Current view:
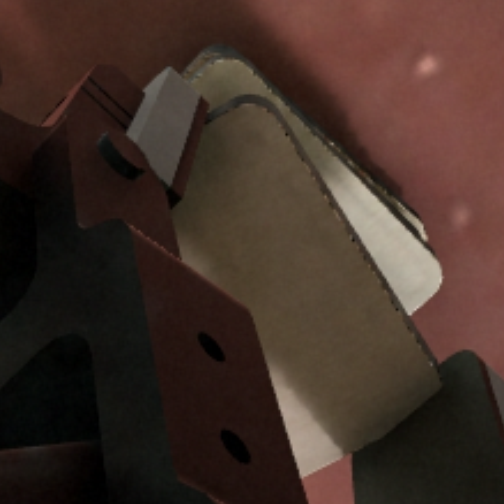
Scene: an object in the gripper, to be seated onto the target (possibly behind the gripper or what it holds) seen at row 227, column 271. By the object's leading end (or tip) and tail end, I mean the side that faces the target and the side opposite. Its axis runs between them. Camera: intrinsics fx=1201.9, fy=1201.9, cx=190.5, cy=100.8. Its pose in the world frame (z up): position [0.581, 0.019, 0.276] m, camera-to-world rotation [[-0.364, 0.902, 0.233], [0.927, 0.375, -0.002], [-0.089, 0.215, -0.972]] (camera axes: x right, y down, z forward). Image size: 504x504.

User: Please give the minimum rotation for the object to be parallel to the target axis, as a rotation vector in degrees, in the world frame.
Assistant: [1, -3, 0]

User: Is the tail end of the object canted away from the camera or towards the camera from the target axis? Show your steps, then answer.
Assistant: Leading end at (263, 288)
10 mm back along its center line: (260, 322)
If it were straight, that would be at (261, 318)
The difference has a component of 4.5 px away from the camera
At about 7.68 px/mm, that's 4.5 / 7.68 = 0.6 mm
Its tail end leans asin(0.6 / 10) = 3° that way, so its leading end points towards the camera
=> Away

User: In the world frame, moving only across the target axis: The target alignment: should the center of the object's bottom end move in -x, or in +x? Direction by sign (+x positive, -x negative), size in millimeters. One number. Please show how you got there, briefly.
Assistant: Move right ≈ 0.5 mm, along [-0.31, 0.95, 0.00]
Move away from the camera ≈ -0.8 mm, along [0.95, 0.31, 0.00]
x: 0.5 × -0.31 + -0.8 × 0.95 = -0.9 mm
=> -0.9

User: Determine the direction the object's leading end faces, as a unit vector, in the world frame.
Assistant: [-0.06, -0.02, -1.00]

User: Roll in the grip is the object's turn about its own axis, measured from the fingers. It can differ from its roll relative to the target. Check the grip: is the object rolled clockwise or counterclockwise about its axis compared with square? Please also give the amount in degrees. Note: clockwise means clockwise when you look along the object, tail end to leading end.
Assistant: 14 degrees clockwise

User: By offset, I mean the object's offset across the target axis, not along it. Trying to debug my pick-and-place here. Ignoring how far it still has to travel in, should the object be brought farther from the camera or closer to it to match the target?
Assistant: Closer

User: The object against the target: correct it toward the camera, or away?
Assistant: toward the camera

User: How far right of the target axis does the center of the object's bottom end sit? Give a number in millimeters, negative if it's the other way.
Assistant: -0.5

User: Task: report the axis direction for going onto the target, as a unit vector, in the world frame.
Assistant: [0.00, 0.00, -1.00]

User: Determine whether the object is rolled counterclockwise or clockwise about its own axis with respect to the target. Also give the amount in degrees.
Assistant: 13 degrees clockwise

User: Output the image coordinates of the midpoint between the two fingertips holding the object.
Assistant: (282, 290)

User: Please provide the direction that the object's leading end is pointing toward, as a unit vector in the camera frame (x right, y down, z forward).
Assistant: [0.09, -0.27, 0.96]

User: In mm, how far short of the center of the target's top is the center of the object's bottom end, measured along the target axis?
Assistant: 22.3 mm

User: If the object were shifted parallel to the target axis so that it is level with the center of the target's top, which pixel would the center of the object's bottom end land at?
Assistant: (268, 232)

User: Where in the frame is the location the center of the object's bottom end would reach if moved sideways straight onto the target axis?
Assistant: (267, 282)
